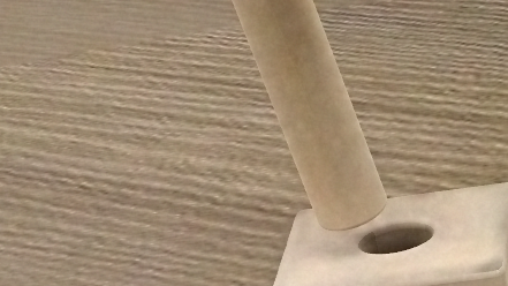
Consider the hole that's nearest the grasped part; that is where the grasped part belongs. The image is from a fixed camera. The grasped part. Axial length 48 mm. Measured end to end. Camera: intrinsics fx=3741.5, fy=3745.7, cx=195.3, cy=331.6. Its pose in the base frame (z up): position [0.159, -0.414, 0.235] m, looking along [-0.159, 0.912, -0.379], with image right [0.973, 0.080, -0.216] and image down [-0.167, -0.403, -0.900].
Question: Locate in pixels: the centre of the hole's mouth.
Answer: [395, 236]
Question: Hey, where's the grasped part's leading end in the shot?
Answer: [353, 212]
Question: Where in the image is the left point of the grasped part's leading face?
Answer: [319, 224]
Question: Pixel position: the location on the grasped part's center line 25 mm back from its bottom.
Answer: [289, 44]
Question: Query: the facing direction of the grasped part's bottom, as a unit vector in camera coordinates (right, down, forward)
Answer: [0.34, 0.82, 0.47]
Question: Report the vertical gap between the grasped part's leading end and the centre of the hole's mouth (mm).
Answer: 4.6 mm
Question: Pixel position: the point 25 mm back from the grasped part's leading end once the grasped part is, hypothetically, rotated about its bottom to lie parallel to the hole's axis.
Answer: [313, 29]
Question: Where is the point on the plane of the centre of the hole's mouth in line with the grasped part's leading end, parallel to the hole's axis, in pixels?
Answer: [360, 245]
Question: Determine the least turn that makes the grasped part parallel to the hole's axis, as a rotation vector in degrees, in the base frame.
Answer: [-7, 7, 0]
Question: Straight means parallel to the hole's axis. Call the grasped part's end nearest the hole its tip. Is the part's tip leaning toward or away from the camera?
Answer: It's leaning away from the camera.
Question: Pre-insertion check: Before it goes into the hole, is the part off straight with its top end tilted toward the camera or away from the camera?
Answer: Its top end is tilted 6° toward the camera.
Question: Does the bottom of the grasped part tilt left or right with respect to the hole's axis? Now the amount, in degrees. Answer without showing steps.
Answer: Right, 8°
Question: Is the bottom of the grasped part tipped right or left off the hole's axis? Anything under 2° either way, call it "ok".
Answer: Right
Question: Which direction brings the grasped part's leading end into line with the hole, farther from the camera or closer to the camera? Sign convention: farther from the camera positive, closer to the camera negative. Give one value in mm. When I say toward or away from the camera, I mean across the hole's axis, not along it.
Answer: 0.3
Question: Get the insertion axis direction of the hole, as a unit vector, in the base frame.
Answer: [0.00, 0.00, -1.00]
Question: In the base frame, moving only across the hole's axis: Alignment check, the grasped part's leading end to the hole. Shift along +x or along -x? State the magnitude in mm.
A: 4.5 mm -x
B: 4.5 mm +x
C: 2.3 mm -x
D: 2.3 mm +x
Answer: B
